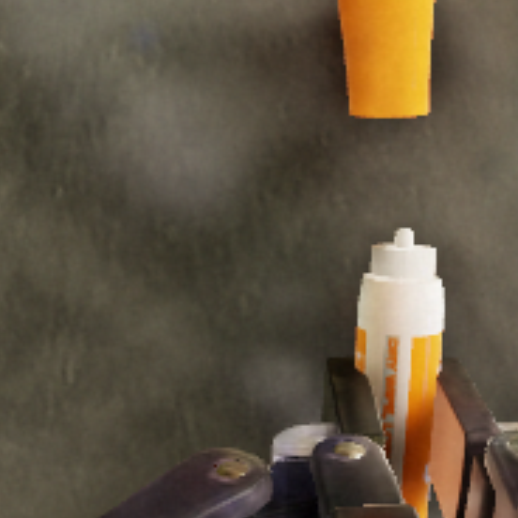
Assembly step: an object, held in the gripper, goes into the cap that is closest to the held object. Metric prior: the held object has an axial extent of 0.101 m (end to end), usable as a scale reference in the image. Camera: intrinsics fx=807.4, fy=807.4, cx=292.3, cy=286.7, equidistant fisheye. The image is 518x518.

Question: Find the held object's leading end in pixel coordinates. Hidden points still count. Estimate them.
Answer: (405,227)
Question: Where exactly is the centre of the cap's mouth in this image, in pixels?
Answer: (389,113)
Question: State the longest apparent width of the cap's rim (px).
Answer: 71
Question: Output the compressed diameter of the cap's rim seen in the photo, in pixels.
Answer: 6
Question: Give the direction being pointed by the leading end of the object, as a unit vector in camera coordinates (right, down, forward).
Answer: [0.04, -0.99, -0.15]
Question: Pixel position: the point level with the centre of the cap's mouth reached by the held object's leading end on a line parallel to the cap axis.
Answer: (404,114)
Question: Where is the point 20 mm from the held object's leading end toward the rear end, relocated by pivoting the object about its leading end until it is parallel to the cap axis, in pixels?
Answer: (404,323)
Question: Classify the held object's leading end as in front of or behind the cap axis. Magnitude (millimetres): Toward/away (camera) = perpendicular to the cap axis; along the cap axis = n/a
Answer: Unclear from this view: probably between 23.0 mm in front and 2.0 mm behind. I'd look again from closer, or from another side.
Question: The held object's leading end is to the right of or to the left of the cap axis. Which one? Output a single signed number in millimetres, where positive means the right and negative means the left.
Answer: +2.9
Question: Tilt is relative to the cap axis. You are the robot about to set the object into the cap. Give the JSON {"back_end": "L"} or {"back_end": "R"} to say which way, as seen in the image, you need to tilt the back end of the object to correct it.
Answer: {"back_end": "R"}
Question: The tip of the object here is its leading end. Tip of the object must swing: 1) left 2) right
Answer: 1
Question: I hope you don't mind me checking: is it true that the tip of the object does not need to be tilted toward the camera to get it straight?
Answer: No
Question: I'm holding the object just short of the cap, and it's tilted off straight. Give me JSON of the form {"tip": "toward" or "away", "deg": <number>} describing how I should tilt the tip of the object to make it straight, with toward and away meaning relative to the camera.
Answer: {"tip": "toward", "deg": 9}
